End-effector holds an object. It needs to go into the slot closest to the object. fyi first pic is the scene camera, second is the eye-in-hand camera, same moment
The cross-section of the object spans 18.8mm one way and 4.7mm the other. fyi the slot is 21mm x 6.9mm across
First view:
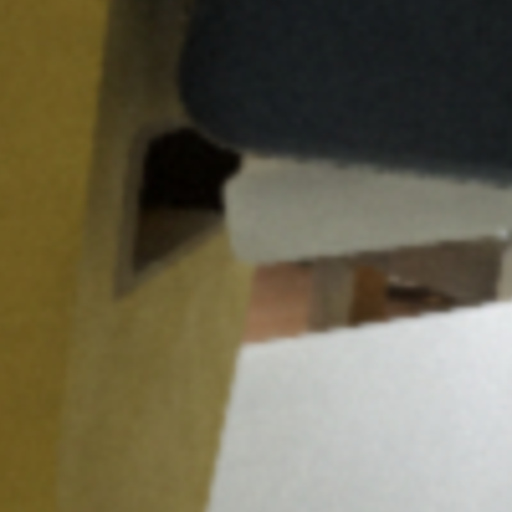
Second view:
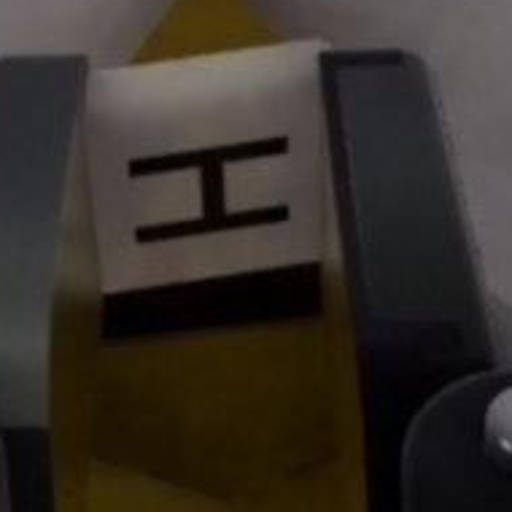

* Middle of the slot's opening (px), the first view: (198, 180)
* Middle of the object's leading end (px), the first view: (275, 178)
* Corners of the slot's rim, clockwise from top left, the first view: (145, 139), (248, 107), (236, 211), (130, 278)
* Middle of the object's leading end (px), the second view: (213, 257)
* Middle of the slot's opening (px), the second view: (218, 296)
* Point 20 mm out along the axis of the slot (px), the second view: (176, 74)
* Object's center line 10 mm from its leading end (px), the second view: (207, 165)
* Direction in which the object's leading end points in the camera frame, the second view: [0.09, 0.77, 0.64]
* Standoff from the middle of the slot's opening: 0.0040 m
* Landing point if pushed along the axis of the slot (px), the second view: (221, 299)
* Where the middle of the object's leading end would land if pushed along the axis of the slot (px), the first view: (198, 173)
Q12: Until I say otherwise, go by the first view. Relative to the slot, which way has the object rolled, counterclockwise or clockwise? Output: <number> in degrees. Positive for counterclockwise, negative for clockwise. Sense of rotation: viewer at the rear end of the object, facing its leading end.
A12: +8
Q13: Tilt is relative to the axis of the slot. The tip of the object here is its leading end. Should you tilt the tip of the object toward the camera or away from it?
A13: toward
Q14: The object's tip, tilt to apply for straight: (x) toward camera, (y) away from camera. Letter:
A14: x
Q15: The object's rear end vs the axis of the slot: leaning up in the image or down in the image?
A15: Up
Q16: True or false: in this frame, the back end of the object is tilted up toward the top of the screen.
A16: True
